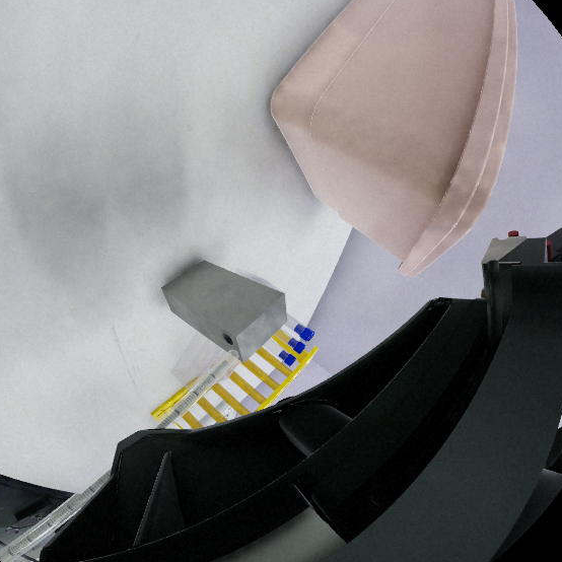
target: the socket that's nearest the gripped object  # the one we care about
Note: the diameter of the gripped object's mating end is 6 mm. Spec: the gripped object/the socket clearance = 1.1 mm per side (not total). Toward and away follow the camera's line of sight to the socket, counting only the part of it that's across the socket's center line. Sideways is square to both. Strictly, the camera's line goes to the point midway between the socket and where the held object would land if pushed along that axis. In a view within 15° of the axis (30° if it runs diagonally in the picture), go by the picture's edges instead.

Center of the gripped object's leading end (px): (235, 352)
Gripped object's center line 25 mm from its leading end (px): (205, 384)
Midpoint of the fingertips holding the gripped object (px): (149, 433)
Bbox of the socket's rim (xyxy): [222, 333, 233, 344]
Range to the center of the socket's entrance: 14.9 cm
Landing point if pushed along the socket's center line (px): (241, 347)
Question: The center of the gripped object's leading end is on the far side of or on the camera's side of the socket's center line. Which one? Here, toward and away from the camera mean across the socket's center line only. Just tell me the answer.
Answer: Camera's side
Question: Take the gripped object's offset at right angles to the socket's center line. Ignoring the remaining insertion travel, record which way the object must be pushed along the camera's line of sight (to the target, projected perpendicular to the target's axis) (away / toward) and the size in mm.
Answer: Away, 7 mm
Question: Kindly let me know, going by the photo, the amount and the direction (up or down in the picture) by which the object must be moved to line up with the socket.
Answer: Up, 8 mm
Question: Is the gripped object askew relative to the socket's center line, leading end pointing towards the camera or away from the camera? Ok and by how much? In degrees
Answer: Away, 14°
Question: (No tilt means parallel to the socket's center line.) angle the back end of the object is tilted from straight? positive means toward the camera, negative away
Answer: +14°
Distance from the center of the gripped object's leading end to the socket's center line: 11 mm
